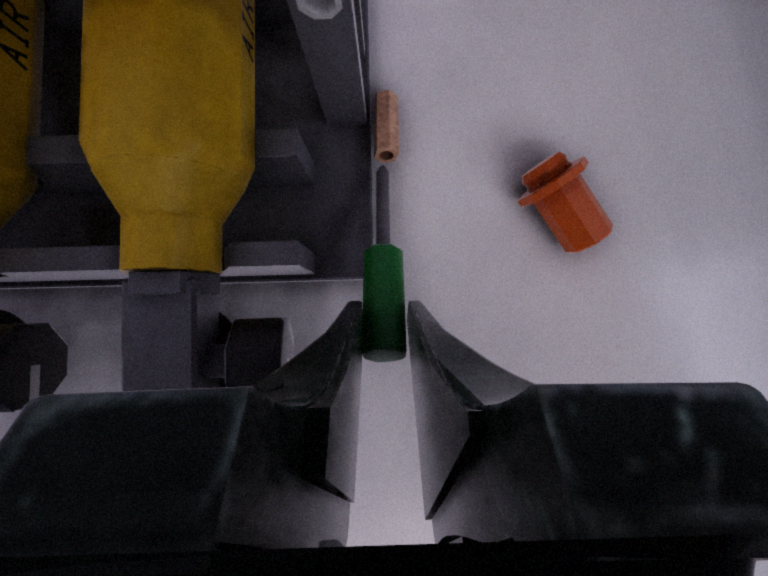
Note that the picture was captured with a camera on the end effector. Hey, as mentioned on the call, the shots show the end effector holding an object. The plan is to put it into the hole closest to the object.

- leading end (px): (382, 166)
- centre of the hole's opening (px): (386, 155)
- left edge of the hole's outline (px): (379, 155)
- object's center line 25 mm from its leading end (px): (383, 207)
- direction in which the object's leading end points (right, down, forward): [-0.01, -0.88, 0.47]
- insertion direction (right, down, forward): [-0.01, -0.95, 0.30]
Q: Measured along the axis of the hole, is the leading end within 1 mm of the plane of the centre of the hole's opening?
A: no
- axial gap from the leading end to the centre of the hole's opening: 0.50 cm
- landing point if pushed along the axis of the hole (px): (382, 158)
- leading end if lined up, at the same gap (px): (386, 164)
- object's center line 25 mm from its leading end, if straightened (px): (382, 213)
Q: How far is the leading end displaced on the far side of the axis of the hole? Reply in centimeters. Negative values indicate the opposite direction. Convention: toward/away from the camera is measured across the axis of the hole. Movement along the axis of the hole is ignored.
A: 0.19
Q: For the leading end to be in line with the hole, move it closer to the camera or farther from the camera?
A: closer
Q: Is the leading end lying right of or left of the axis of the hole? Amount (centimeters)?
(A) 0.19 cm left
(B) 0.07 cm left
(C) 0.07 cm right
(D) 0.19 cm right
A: A
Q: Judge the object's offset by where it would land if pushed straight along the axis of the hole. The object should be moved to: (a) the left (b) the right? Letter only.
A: b
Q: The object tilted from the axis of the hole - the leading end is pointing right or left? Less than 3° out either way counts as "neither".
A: neither
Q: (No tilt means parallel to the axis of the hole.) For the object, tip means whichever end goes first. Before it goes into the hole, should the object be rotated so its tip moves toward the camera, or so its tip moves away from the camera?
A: It should be rotated so its tip moves toward the camera.
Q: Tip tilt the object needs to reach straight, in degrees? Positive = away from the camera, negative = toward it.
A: -11°
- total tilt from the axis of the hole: 11°
